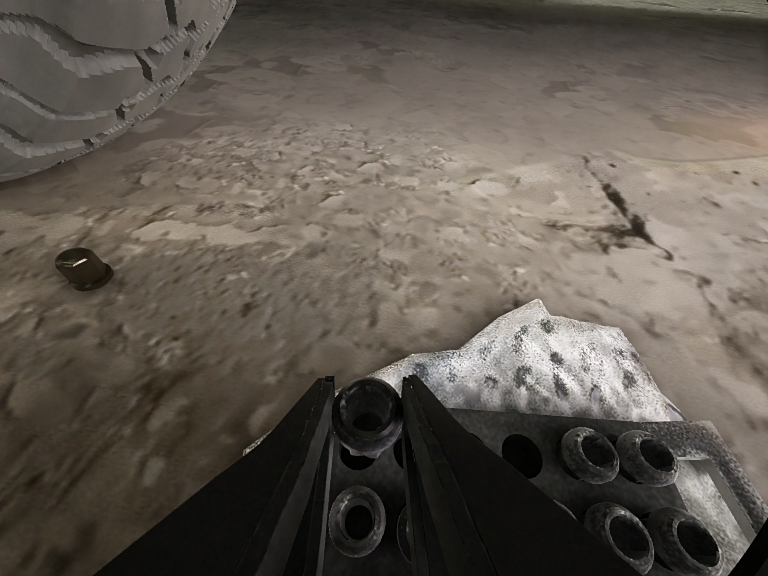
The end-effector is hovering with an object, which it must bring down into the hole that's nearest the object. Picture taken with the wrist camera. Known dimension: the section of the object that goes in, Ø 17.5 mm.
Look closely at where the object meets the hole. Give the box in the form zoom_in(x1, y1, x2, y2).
zoom_in(300, 380, 440, 520)
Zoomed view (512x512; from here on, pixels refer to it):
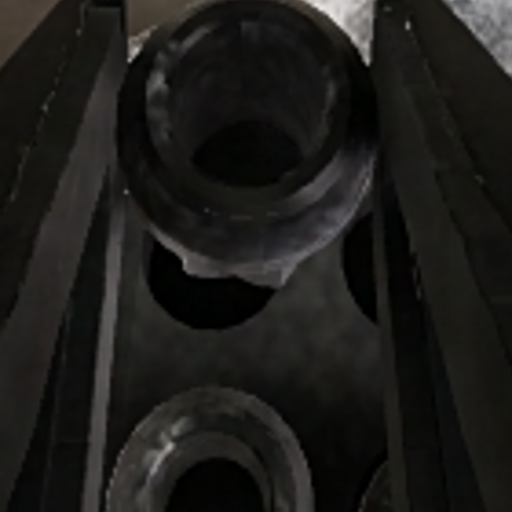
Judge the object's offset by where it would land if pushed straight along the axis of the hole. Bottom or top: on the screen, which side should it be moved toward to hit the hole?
top
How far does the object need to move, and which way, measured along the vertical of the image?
4.2 mm toward the top
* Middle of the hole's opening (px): (215, 246)
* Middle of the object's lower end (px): (246, 195)
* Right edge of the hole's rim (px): (288, 247)
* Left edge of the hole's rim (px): (141, 245)
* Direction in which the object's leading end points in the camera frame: [-0.05, 0.64, 0.76]
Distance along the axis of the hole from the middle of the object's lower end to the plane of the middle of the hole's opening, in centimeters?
Unclear from nearly end-on: probably 3.60 to 5.30 cm. A look from the side would settle it.
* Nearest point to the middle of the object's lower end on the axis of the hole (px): (208, 150)
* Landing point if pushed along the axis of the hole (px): (244, 284)
